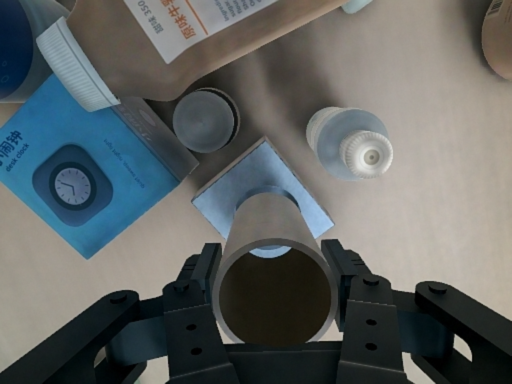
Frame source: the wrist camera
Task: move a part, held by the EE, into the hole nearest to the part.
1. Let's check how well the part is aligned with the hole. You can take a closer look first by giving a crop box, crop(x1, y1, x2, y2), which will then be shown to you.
crop(160, 94, 450, 384)
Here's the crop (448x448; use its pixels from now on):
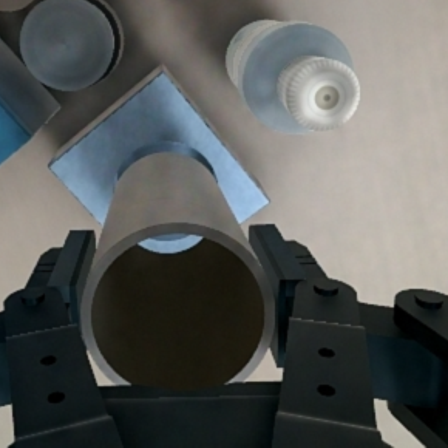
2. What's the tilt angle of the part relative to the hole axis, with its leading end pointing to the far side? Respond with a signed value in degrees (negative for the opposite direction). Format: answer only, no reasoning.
6
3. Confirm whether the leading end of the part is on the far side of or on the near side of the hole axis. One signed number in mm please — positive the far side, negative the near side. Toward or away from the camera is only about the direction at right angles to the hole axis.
1
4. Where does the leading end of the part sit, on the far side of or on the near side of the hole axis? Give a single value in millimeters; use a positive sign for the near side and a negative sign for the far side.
-1
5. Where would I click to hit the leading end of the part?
(167, 206)
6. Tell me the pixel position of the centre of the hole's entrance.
(165, 192)
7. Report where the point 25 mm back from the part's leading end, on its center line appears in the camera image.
(168, 224)
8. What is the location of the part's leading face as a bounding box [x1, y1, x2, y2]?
[111, 151, 222, 258]
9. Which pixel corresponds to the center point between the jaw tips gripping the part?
(173, 265)
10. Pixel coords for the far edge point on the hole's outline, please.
(168, 241)
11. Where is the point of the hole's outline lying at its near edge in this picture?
(162, 141)
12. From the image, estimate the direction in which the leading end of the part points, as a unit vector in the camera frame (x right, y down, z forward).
[0.01, -0.16, 0.99]
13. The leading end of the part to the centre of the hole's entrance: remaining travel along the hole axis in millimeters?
15 mm
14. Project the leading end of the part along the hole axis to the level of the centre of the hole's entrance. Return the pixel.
(166, 194)
